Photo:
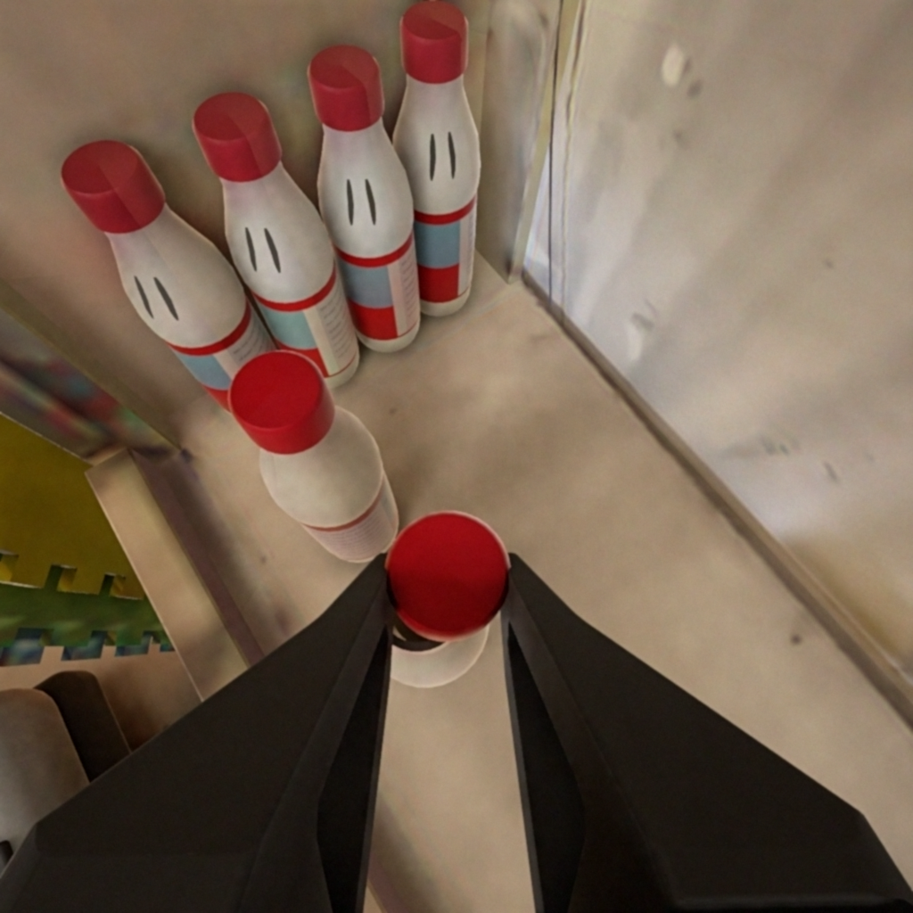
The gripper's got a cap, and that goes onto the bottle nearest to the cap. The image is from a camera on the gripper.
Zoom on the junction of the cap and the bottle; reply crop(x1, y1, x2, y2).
crop(310, 490, 550, 730)
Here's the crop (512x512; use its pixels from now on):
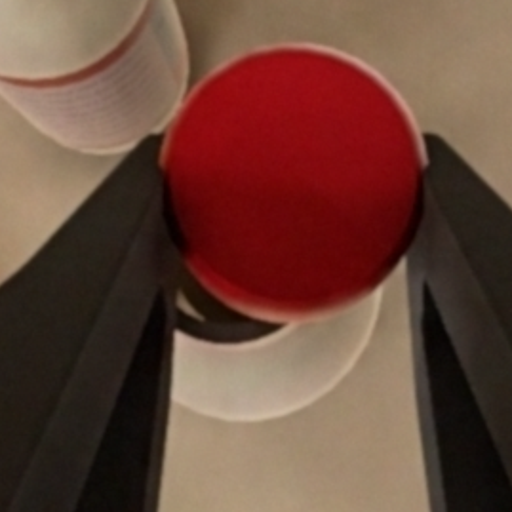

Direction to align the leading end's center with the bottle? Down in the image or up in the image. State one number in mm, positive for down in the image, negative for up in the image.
4

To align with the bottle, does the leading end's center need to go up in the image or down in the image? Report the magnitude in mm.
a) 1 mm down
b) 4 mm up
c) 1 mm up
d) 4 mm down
d

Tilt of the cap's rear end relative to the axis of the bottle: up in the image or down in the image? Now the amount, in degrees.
0°

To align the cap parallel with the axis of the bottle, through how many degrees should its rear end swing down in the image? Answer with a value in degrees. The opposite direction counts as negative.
0
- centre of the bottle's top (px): (230, 237)
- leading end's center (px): (292, 192)
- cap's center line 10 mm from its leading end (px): (293, 178)
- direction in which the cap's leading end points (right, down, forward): [-0.02, 0.35, 0.94]

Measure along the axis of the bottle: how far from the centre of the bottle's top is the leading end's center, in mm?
Can't tell exactly from nearly end-on: probably 0 to 7 mm. A look from the side would help.
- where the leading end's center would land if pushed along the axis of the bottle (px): (292, 198)
